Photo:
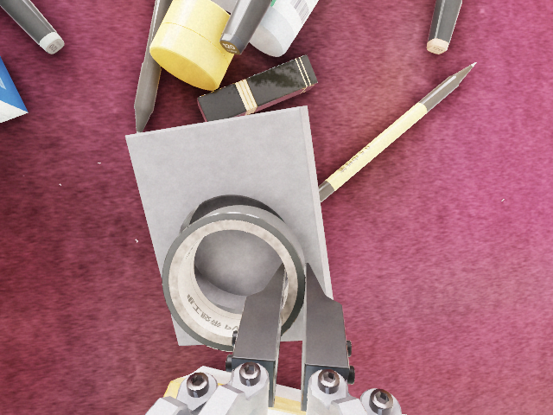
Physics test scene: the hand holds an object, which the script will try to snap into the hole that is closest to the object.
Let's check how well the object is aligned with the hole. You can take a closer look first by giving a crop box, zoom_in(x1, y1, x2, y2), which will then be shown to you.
zoom_in(90, 125, 380, 415)
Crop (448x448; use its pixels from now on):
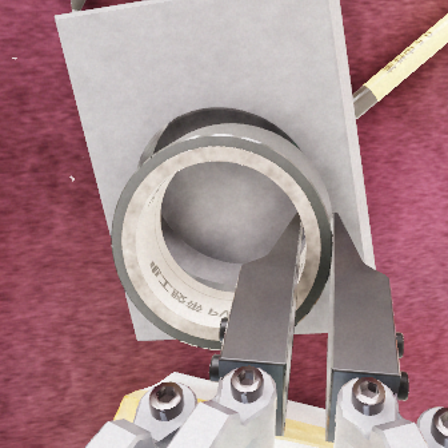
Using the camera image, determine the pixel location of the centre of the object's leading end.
(234, 220)
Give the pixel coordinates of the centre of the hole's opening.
(224, 199)
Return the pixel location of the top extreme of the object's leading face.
(233, 123)
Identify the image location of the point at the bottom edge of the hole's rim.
(227, 284)
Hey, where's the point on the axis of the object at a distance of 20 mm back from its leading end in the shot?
(221, 243)
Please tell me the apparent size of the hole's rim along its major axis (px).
190 px
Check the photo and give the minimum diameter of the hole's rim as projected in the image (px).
170 px
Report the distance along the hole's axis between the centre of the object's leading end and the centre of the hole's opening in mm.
8.3 mm
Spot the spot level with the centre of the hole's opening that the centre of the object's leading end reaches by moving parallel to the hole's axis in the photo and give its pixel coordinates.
(240, 209)
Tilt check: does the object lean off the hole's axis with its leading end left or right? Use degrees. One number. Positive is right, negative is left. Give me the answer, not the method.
-5
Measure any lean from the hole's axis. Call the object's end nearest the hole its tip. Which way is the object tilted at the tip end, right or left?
Left
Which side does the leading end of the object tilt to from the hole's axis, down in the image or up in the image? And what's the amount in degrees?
Down, 8 deg
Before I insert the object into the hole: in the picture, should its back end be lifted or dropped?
Dropped
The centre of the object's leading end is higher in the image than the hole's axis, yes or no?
No
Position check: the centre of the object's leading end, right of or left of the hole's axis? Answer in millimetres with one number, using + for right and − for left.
4.9
